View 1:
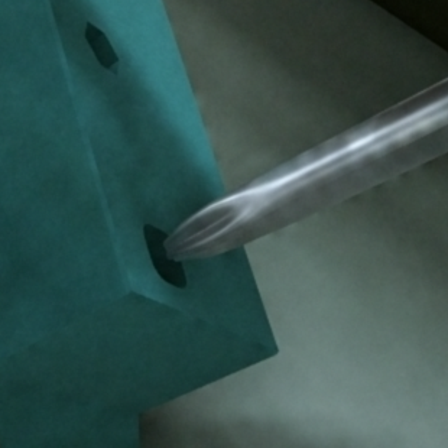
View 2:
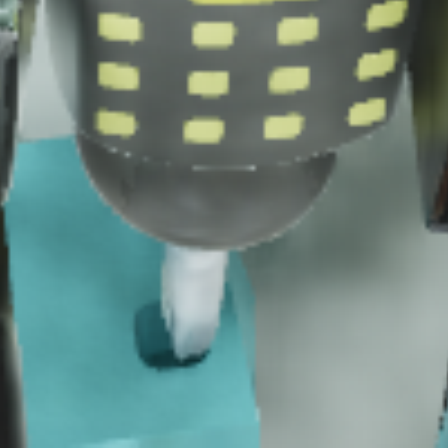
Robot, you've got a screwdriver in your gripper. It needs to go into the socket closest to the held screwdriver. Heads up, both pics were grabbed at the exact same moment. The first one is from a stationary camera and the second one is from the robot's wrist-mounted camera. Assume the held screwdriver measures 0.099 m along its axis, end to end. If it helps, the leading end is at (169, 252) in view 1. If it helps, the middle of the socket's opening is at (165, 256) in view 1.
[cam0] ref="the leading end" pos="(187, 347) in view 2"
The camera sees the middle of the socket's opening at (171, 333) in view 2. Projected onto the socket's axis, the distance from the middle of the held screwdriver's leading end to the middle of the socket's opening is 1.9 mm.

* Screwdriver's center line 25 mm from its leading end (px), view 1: (396, 139)
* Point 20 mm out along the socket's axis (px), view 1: (332, 165)
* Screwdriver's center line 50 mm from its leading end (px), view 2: (211, 75)
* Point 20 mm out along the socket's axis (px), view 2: (168, 232)
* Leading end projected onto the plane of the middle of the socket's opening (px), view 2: (187, 356)
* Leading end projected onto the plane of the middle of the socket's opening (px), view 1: (155, 259)

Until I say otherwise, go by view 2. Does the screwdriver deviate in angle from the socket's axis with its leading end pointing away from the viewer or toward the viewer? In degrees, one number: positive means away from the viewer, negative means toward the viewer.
1

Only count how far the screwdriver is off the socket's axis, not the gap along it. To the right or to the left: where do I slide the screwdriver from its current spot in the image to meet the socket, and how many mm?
To the left, 1.6 mm

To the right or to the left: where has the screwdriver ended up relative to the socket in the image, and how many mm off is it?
To the right, 1.6 mm

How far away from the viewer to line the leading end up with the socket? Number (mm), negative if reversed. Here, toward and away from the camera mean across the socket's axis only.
2.5

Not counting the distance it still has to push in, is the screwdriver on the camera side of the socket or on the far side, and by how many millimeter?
On the camera side, 2.5 mm.

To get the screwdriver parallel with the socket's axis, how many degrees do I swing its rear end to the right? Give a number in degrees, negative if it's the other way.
-3

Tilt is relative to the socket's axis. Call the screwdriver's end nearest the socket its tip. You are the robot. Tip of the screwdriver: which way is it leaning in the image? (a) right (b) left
b

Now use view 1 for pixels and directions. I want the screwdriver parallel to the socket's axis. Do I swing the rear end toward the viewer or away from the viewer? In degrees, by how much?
Away, 3 degrees

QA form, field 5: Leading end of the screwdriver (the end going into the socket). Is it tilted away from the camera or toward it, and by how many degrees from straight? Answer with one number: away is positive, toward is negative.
3°
